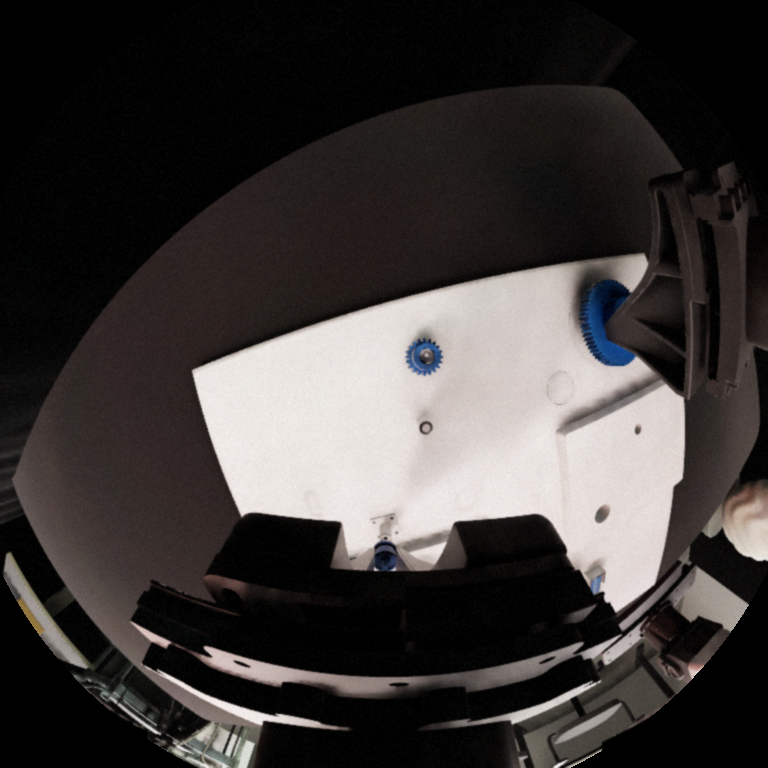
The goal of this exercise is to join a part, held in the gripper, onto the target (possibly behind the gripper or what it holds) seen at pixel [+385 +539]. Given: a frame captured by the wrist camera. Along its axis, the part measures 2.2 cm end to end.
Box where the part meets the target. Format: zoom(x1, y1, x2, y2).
zoom(320, 510, 420, 610)
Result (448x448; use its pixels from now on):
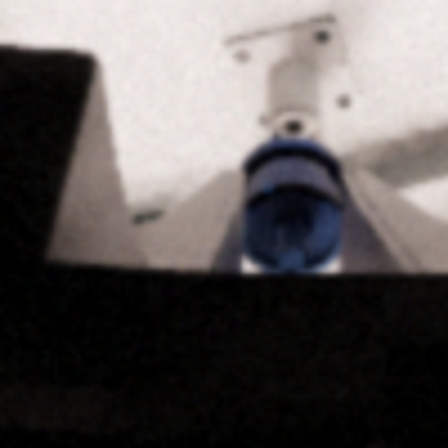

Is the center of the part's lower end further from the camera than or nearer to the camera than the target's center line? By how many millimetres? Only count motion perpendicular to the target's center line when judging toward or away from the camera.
Nearer, 4 mm

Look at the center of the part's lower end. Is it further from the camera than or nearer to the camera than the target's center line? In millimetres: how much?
Nearer, 4 mm

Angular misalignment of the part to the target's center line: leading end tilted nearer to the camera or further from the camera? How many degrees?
Further, 12°
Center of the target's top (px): [294, 133]
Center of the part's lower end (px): [291, 184]
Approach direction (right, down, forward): [-0.01, -0.05, 1.00]
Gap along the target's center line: 18 mm
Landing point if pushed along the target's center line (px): [289, 112]
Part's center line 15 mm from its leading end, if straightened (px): [292, 255]
